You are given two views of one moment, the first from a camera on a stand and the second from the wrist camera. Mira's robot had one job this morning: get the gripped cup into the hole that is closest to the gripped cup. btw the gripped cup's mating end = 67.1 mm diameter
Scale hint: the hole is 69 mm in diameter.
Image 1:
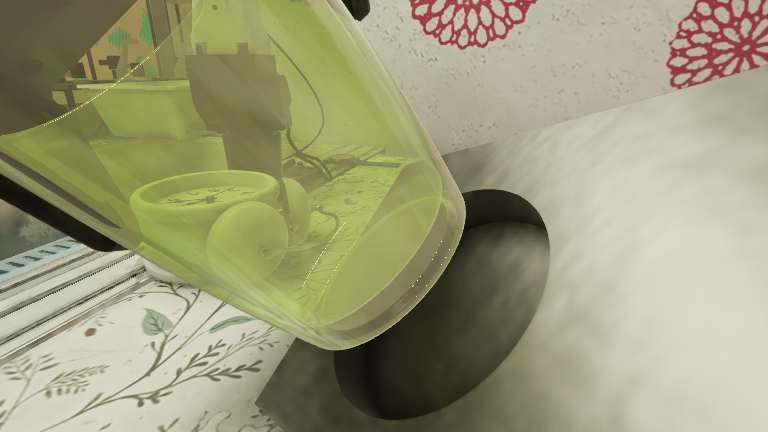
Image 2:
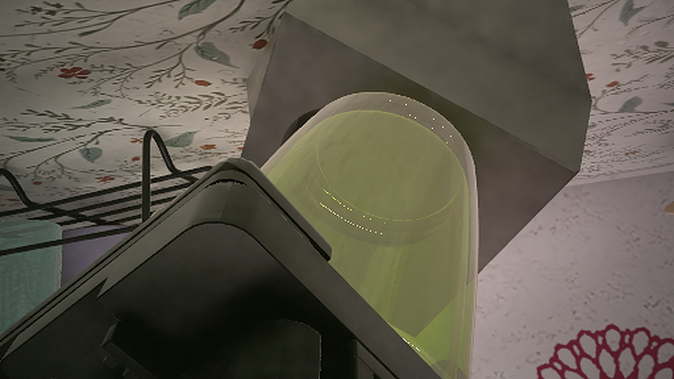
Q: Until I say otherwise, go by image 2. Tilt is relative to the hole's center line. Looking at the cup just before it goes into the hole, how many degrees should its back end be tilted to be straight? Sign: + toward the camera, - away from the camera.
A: -3.4°
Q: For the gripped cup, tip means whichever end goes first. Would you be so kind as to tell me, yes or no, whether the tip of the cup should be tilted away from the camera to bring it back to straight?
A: No
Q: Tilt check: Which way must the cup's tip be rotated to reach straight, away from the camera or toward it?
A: The tip must be rotated 3.4° toward the camera.
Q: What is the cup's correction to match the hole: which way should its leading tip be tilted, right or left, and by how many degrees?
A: Right, 3.0 degrees
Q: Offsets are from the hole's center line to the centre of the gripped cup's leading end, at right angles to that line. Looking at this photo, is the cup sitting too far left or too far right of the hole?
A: It's sitting too far right.
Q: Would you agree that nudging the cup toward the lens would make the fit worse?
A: Yes
